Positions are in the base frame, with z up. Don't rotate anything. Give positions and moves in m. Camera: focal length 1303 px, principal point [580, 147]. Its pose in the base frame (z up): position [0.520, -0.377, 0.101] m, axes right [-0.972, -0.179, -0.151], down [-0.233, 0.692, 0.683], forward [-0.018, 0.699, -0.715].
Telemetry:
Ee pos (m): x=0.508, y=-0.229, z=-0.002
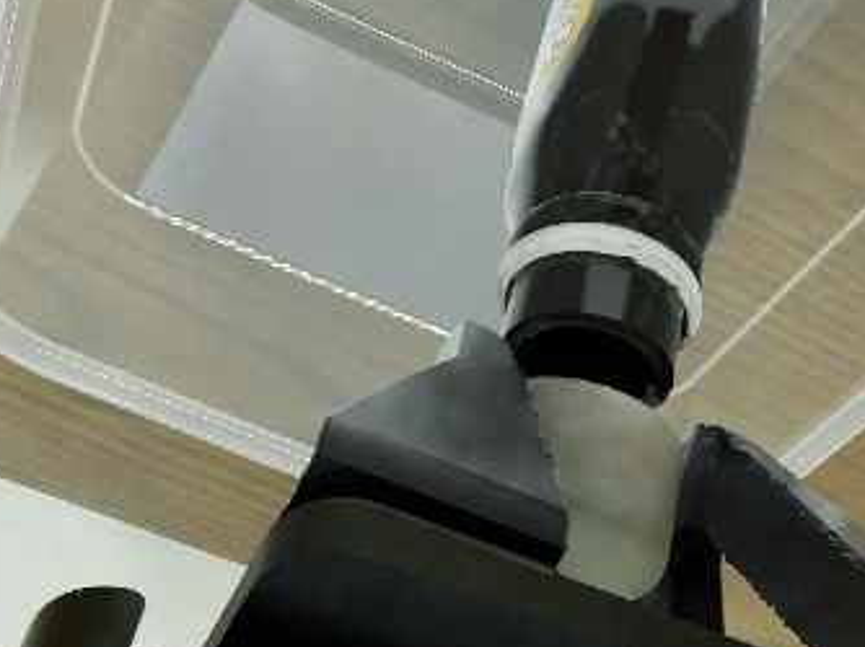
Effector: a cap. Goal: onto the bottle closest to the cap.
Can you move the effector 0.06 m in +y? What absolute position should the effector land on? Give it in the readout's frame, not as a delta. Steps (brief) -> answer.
Now at x=0.508, y=-0.229, z=-0.002
Move by x=0.000, y=0.060, z=0.000
x: 0.508 + 0.000 = 0.508
y: -0.229 + 0.060 = -0.169
z: -0.002 + 0.000 = -0.002
=> x=0.508, y=-0.169, z=-0.002
